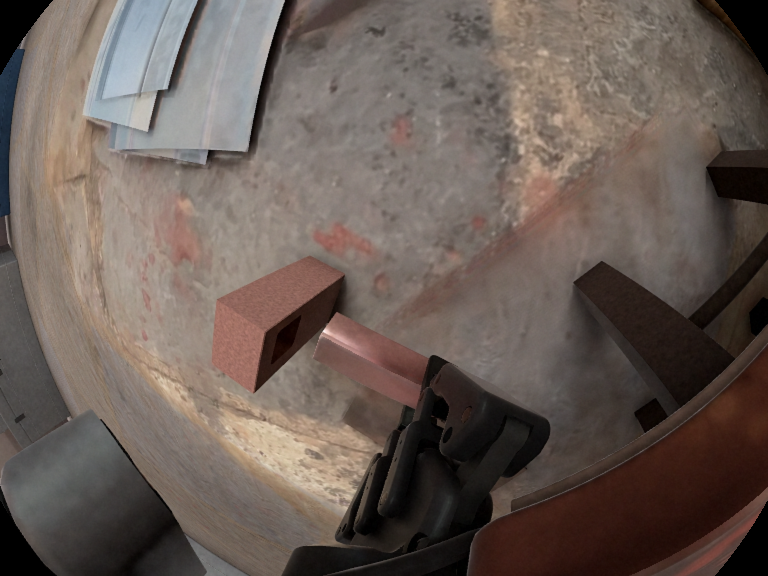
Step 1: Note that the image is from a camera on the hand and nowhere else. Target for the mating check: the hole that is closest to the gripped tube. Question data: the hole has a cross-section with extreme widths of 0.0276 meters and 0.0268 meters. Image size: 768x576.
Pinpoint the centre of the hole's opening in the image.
(286, 339)
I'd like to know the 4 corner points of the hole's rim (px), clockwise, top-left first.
(277, 332), (302, 313), (293, 345), (270, 366)
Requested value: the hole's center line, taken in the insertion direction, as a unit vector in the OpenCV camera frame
[-0.89, -0.45, 0.11]
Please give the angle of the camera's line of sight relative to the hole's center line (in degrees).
72.2°
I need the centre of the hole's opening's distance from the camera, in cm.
18.7 cm
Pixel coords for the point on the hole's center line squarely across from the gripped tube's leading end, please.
(312, 355)
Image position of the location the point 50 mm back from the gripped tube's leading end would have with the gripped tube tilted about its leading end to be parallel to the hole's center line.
(398, 374)
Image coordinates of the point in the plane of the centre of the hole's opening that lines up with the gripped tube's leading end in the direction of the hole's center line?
(298, 320)
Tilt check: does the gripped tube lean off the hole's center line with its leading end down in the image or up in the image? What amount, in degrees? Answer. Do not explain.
Down, 1.2°
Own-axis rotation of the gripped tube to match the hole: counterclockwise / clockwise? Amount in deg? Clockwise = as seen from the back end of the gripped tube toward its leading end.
Clockwise, 11.3°
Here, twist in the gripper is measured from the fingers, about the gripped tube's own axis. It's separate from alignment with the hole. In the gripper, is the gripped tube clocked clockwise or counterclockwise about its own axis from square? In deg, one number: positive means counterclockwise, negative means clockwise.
11.0
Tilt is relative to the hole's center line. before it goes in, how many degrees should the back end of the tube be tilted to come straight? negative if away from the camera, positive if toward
+4.3°
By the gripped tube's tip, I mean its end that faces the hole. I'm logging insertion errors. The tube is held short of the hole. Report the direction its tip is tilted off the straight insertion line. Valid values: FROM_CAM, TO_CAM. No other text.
TO_CAM
